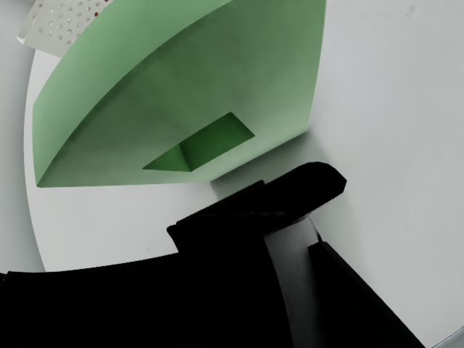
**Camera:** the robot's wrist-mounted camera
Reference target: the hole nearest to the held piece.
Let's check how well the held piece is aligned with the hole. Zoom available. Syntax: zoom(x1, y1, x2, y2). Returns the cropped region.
zoom(110, 80, 300, 270)
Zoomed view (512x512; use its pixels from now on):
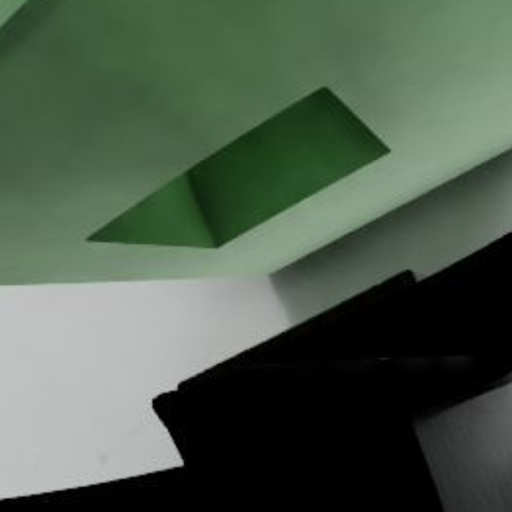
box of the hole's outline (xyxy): [82, 85, 392, 248]
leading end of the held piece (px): (317, 322)
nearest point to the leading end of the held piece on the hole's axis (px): (315, 319)
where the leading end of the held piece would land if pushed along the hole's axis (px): (264, 206)
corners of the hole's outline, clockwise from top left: (82, 241), (325, 85), (392, 151), (217, 248)

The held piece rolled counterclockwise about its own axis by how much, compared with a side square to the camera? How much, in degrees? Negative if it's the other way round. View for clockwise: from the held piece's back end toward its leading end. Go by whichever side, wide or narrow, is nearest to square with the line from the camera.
14

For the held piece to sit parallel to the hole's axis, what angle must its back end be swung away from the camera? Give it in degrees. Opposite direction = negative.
0

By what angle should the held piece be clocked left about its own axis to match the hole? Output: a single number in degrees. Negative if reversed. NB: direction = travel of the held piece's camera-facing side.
5

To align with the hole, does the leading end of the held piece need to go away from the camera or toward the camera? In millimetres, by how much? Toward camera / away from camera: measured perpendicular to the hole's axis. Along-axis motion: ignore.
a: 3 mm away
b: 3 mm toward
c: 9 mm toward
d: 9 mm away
c

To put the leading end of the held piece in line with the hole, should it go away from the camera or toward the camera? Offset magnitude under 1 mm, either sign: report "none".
toward
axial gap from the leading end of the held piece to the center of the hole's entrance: 17 mm
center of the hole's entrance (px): (256, 188)
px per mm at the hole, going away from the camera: 2.6
